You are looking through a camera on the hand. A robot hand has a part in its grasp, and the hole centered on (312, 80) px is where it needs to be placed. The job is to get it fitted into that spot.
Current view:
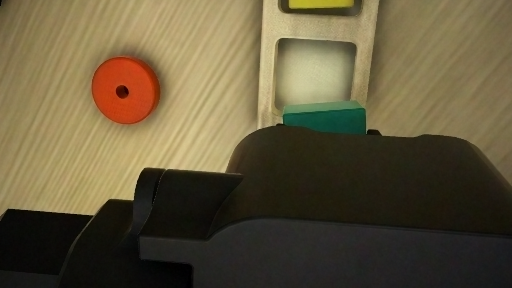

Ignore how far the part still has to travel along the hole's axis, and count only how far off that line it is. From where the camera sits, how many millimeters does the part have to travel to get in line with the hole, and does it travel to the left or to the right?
6.3 mm, to the left
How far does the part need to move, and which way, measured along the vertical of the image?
22.9 mm toward the top
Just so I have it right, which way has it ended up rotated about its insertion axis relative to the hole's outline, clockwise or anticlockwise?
Anticlockwise
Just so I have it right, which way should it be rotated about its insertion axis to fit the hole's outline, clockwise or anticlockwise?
Clockwise
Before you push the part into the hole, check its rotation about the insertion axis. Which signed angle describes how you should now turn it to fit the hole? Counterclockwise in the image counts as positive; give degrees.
-8°
